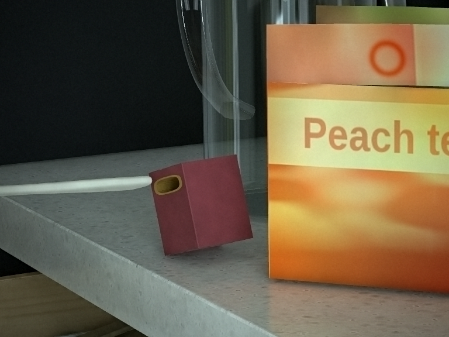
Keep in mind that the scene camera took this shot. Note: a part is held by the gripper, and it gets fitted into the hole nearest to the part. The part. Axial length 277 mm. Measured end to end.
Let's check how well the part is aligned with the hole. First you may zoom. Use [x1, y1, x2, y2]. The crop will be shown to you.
[0, 50, 250, 300]
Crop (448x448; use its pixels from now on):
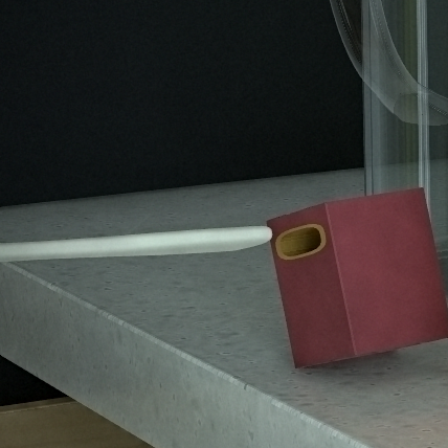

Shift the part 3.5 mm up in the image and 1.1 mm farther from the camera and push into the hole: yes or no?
No. That move goes the wrong way. Tilt the part's back end 4° down in the image and 14° farther from the camera, pivoting on its leading end. Shift the part 3.5 mm down in the image and 1.1 mm farther from the camera. Then guide it straight in.
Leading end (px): (252, 238)
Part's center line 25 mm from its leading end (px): (195, 241)
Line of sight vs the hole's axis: 57°
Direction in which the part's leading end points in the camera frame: [0.66, -0.04, 0.75]
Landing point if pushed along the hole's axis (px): (300, 230)
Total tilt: 15°
